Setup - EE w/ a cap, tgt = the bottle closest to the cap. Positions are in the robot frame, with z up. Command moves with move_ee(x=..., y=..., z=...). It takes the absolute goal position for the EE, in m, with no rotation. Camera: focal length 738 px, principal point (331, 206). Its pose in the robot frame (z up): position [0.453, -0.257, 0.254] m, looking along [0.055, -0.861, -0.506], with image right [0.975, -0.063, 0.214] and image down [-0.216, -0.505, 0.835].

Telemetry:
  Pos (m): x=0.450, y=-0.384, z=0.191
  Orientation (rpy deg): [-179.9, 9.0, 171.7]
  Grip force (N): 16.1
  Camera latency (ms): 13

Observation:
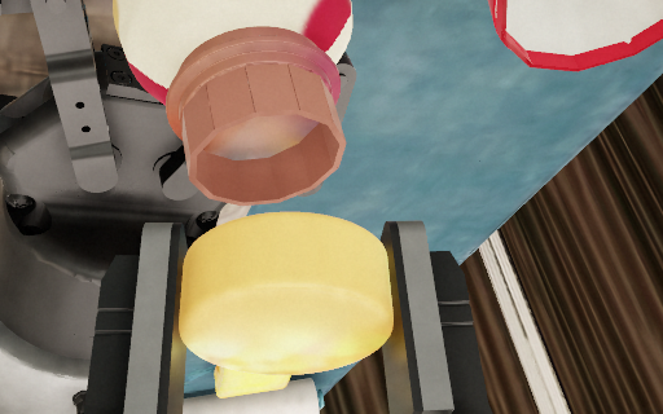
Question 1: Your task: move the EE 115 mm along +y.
move_ee(x=0.450, y=-0.269, z=0.191)

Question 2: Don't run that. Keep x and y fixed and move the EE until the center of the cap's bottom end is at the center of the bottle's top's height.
move_ee(x=0.450, y=-0.384, z=0.168)

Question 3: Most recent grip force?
16.1 N
